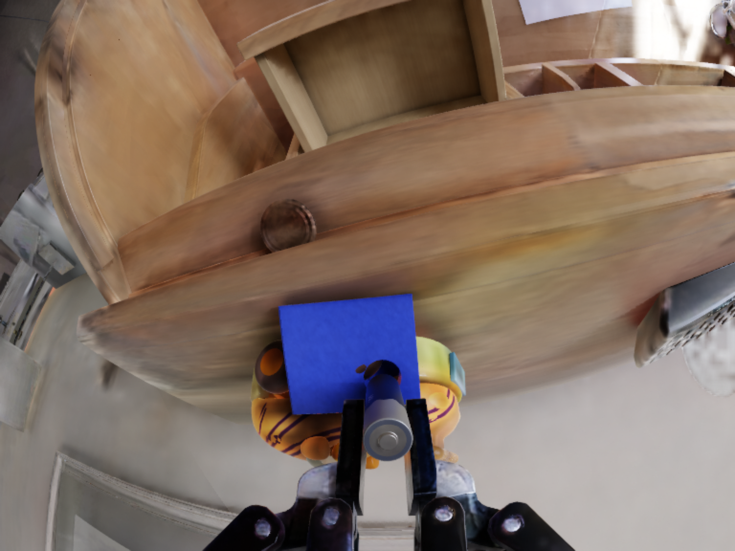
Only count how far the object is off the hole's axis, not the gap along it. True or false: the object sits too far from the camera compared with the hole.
True
